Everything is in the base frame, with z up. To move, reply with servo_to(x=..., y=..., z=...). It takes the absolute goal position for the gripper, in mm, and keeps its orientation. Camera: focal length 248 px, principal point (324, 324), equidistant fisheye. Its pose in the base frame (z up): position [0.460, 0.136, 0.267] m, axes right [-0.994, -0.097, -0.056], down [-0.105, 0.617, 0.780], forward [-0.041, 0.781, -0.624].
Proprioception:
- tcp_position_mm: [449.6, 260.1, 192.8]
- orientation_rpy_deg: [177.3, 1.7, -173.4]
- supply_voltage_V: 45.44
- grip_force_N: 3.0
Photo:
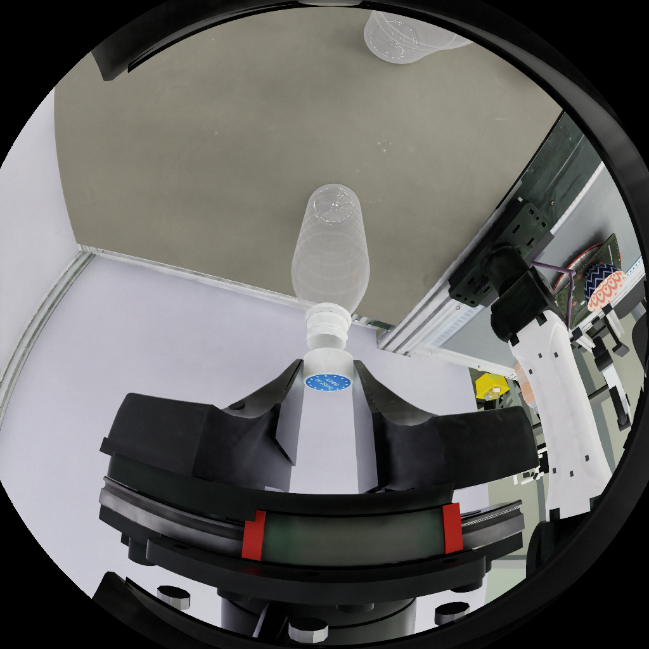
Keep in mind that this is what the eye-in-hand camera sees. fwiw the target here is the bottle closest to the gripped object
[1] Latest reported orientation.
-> [177.3, 1.7, -173.4]
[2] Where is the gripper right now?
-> [449.6, 260.1, 192.8]
